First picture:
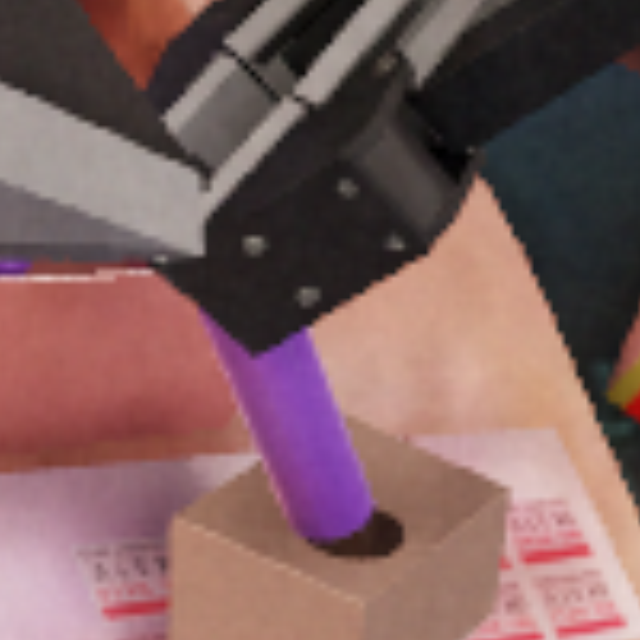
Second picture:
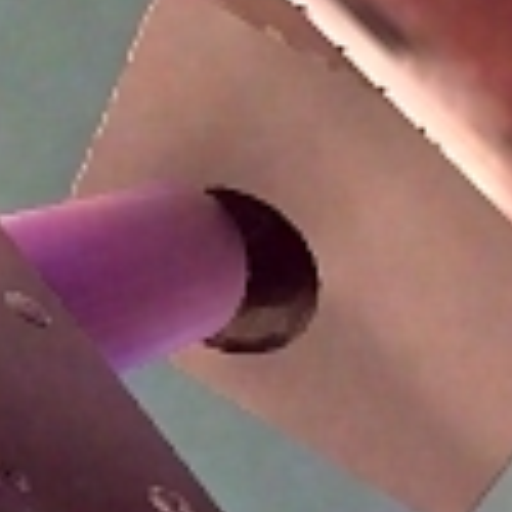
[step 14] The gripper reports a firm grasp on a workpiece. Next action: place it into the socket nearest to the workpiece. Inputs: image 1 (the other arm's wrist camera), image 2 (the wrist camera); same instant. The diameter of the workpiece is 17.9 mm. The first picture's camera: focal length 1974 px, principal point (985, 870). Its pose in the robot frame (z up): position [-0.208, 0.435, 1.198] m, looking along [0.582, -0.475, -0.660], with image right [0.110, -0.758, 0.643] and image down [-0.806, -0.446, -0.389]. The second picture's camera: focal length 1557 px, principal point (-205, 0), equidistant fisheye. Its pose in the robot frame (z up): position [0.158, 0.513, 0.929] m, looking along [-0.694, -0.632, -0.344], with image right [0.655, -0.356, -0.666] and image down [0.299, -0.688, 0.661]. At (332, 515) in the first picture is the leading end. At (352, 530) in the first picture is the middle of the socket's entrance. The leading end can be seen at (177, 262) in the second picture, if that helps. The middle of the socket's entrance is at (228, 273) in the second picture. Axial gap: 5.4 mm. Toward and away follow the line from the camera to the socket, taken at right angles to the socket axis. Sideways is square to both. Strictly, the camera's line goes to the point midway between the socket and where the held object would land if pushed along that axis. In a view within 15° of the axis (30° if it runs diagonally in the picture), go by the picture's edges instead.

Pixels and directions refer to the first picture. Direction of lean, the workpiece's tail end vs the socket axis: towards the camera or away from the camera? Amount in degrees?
Towards, 4°

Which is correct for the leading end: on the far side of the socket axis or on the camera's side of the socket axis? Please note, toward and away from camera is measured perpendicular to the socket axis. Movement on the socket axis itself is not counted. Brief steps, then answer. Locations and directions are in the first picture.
The first picture: leading end at (332, 515), socket at (352, 530)
The second picture: leading end at (177, 262), socket at (228, 273)
Let g be the gap along the axis, d the offset away from the first picture's camera, and s the offset to the right in the first picture
s ≈ -4.2 mm
In the first picture it looks 2.6 mm out along the axis: 0.83 g + 0.56 d = 2.6
In the second picture it looks 2.3 mm out along the axis: 0.61 g - 0.48 d + 0.63 s = 2.3
Solving: g = 5.4 mm, d = -3.4 mm
=> Camera's side

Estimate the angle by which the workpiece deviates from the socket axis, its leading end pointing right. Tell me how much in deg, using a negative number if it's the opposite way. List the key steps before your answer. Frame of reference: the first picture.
Leading end at (332, 515)
30 mm back along its center line: (285, 397)
If it were straight, that would be at (341, 390)
The difference has a component of 55.6 px left
At about 5.31 px/mm, that's 55.6 / 5.31 = 10.5 mm
Its tail end leans asin(10.5 / 30) = 20° that way, so its leading end points right
=> 20

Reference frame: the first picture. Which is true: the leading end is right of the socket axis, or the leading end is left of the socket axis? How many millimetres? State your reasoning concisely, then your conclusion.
Leading end at (332, 515), socket at (352, 530)
Gap along the axis ≈ 5.4 mm
Pushed straight in, it lands at (331, 536)
Its miss has a component of 20.8 px left
Scale that way ≈ 4.94 px/mm
Offset = 20.8 / 4.94 = 4.2 mm
=> Left, 4.2 mm

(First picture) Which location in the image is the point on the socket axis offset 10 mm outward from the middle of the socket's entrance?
(355, 490)

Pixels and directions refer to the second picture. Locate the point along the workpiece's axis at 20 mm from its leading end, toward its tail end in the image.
(82, 292)

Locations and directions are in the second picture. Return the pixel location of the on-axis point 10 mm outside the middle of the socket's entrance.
(194, 319)

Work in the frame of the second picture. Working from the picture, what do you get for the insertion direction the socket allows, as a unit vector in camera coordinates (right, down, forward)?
[0.57, -0.36, 0.74]

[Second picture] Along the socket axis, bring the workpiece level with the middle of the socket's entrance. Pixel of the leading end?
(196, 238)
